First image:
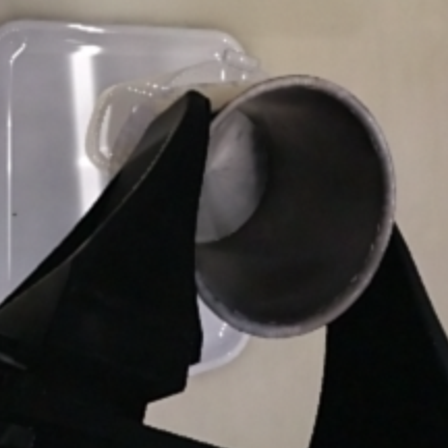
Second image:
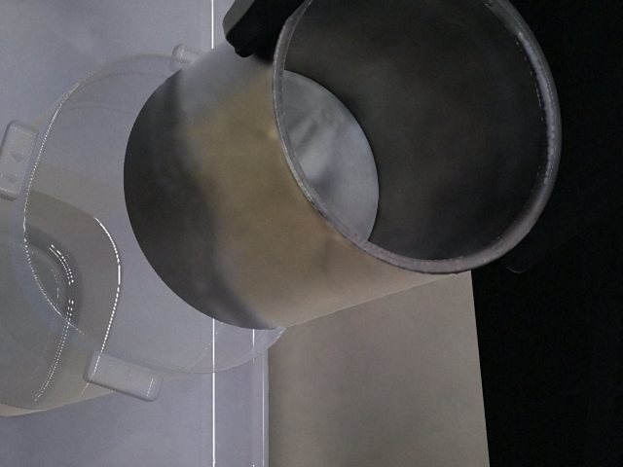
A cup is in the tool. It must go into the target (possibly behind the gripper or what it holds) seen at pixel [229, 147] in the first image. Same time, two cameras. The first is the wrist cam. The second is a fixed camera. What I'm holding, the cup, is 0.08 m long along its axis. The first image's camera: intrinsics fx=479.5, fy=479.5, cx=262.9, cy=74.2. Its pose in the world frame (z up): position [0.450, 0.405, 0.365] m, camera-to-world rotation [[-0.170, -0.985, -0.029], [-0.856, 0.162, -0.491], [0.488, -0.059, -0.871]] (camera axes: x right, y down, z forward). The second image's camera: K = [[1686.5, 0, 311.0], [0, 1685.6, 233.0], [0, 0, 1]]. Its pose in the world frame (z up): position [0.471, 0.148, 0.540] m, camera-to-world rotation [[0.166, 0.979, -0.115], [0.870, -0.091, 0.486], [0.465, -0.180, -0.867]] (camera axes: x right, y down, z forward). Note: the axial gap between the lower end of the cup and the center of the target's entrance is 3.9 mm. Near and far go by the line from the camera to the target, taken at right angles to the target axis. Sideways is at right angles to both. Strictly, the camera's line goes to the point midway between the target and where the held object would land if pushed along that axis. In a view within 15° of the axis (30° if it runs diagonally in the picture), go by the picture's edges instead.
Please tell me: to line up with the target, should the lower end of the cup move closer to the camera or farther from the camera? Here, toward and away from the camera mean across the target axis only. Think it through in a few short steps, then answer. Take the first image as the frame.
The first image: leading end at (194,167), target at (229,147)
The second image: leading end at (255,190), target at (182,214)
Let g be the gap along the axis, d the offset away from the first image's camera, and s the offset downward in the first image
s ≈ 11.6 mm
In the first image it looks -12.7 mm out along the axis: 0.43 g + 0.9 d - 0.06 s = -12.7
In the second image it looks 18.8 mm out along the axis: 0.44 g - 0.65 d + 0.62 s = 18.8
Solving: g = 3.9 mm, d = -15.2 mm
Answer: farther
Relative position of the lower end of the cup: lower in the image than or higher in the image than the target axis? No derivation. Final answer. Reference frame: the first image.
lower
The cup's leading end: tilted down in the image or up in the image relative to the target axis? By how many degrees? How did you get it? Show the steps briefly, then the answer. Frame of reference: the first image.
Leading end at (194,167)
50 mm back along its center line: (250,186)
If it were straight, that would be at (250,184)
The difference has a component of 1.9 px down in the image
At about 3.16 px/mm, that's 1.9 / 3.16 = 0.6 mm
Its tail end leans asin(0.6 / 50) = 1° that way, so its leading end points up in the image
Answer: up, 1°
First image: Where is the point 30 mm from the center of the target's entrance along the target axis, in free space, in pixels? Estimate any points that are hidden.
(262,152)
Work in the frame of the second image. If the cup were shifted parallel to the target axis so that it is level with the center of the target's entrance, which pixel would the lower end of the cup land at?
(248,193)
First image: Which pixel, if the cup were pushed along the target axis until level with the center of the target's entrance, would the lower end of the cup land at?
(191,166)
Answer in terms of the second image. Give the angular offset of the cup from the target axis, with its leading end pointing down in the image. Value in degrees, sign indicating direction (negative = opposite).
1
